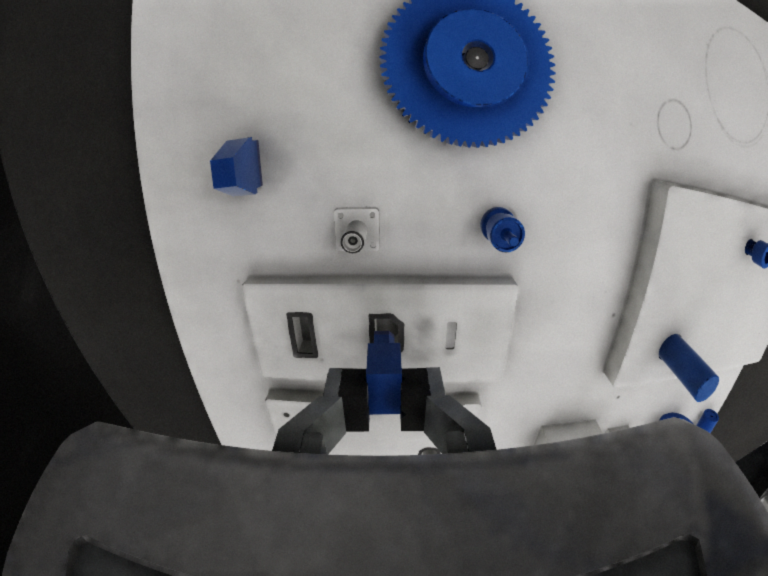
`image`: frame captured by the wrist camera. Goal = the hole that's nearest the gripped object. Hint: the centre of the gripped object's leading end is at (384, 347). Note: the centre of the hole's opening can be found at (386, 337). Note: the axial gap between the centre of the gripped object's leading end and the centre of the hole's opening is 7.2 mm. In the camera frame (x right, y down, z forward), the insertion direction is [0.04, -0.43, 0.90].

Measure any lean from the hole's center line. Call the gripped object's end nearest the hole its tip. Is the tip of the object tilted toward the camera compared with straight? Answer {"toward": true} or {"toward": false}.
{"toward": true}

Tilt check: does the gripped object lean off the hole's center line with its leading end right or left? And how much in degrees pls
Left, 3 degrees

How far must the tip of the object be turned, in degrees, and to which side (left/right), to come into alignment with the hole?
3 degrees, right
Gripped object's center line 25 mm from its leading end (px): (384, 391)
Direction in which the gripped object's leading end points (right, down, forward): [0.00, -0.50, 0.87]
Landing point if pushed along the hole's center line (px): (385, 337)
